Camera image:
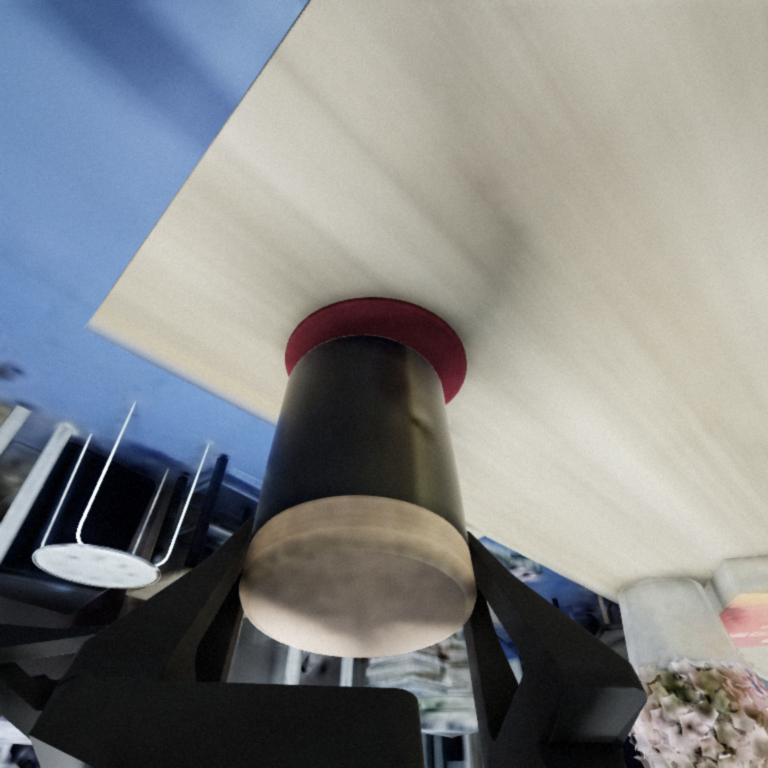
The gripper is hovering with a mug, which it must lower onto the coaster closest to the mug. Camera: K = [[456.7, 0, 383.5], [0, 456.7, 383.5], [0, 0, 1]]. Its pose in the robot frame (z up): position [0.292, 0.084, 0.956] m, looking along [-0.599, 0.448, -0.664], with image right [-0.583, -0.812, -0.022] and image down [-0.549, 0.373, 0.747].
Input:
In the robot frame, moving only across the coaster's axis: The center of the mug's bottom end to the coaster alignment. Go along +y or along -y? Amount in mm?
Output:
7.5 mm -y
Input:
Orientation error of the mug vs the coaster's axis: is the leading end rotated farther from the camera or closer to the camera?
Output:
Farther
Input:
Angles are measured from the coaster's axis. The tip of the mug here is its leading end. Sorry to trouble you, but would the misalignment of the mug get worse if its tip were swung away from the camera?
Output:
Yes
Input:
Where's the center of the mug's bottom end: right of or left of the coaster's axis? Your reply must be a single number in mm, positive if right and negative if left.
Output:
-5.0
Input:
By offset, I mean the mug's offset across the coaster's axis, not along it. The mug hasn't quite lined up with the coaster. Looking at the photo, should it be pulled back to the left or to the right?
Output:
It should be pulled back to the right.
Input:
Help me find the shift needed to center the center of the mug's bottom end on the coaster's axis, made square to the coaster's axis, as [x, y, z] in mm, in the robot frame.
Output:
[1.3, -7.5, 0.0]
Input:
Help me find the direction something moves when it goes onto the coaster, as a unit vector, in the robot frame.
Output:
[0.00, 0.00, -1.00]
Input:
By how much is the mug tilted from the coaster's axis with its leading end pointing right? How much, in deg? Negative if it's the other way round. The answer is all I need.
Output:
-1
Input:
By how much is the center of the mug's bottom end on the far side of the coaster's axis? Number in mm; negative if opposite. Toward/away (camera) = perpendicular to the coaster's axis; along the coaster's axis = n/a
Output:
5.7
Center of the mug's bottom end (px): [365, 401]
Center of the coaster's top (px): [376, 371]
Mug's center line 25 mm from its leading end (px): [364, 436]
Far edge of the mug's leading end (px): [362, 456]
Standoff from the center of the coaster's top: 15.2 mm
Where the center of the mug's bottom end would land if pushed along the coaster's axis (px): [366, 378]
